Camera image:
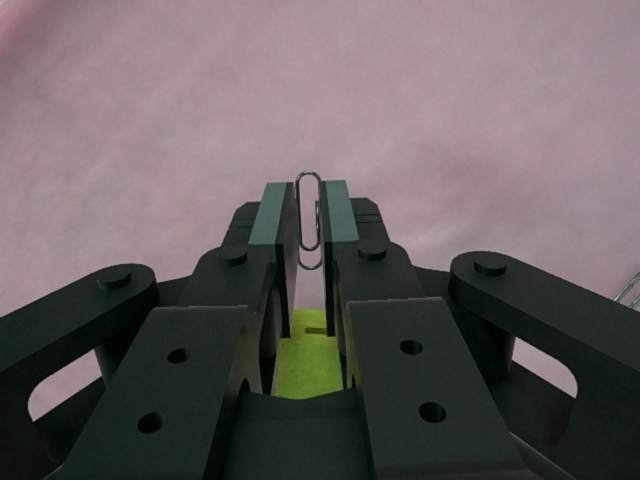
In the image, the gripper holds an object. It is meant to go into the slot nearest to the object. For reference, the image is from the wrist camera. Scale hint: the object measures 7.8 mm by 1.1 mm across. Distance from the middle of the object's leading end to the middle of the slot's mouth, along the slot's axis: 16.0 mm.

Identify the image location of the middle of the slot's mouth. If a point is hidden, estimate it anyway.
(321, 331)
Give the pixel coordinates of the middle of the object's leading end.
(310, 270)
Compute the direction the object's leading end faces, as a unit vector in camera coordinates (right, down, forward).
[0.03, 0.92, 0.39]
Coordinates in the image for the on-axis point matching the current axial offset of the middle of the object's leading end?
(319, 282)
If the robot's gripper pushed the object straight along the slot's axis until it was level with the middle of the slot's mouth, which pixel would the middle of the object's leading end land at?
(313, 317)
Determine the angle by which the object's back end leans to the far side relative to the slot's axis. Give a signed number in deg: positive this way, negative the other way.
3
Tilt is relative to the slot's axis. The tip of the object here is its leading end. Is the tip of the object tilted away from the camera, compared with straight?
No
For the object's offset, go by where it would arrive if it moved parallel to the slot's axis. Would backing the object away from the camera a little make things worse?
Yes
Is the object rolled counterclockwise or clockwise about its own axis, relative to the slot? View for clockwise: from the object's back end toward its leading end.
counterclockwise
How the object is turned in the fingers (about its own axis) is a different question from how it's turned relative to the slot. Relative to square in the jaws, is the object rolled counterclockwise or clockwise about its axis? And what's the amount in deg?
counterclockwise, 1 degree
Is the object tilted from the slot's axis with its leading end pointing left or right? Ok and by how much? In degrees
0 degrees
